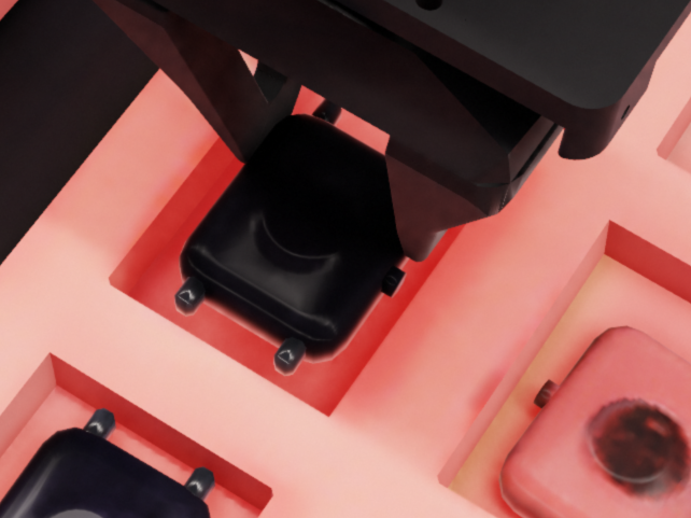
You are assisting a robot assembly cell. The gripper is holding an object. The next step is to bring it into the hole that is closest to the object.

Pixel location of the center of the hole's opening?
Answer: (311, 221)

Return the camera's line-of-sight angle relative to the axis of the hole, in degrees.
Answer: 26

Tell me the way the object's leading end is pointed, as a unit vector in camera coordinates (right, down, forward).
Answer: [-0.09, 0.48, 0.88]

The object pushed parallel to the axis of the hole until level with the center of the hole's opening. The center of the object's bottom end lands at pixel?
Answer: (308, 247)

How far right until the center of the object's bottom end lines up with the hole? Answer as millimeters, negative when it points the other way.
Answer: 0.6

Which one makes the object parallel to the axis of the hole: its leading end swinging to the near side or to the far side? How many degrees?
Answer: 1 degree to the far side

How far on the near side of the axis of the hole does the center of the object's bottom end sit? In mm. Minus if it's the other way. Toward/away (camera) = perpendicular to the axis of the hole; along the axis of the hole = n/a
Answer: 5.2

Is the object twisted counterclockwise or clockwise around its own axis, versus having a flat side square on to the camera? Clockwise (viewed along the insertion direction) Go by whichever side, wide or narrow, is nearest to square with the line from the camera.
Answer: Clockwise
